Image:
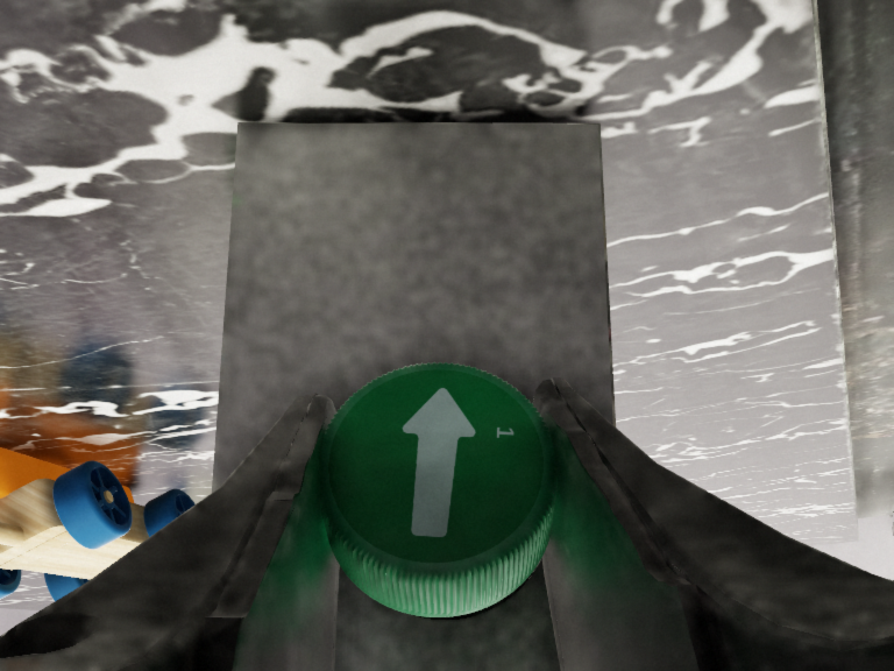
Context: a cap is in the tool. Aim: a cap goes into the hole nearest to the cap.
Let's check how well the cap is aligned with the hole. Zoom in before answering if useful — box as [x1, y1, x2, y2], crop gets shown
[220, 281, 610, 671]
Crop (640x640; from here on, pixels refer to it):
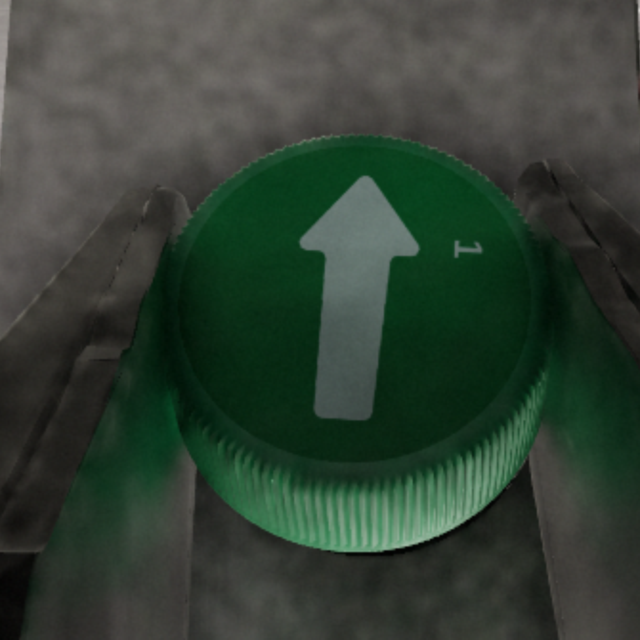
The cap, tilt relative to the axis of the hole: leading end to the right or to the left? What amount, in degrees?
right, 2 degrees
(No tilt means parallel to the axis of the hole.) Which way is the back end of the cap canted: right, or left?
It's canted left.
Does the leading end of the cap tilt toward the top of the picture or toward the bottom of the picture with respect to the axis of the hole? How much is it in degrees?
down, 15 degrees
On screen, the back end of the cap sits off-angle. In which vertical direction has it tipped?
Up
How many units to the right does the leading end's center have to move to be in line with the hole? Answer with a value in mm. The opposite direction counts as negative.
0.8
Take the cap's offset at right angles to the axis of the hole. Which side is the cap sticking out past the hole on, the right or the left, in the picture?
left
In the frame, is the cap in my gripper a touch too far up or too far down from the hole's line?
down
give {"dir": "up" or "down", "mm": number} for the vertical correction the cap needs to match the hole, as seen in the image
{"dir": "up", "mm": 3.2}
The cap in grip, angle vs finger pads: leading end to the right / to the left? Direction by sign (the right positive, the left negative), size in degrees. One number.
0
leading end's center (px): (359, 369)
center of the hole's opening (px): (368, 375)
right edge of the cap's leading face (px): (548, 367)
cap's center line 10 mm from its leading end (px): (355, 313)
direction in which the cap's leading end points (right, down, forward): [0.02, 0.56, 0.83]
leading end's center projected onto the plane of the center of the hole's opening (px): (360, 410)
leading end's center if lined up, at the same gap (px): (369, 329)
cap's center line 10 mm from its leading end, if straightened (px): (359, 347)
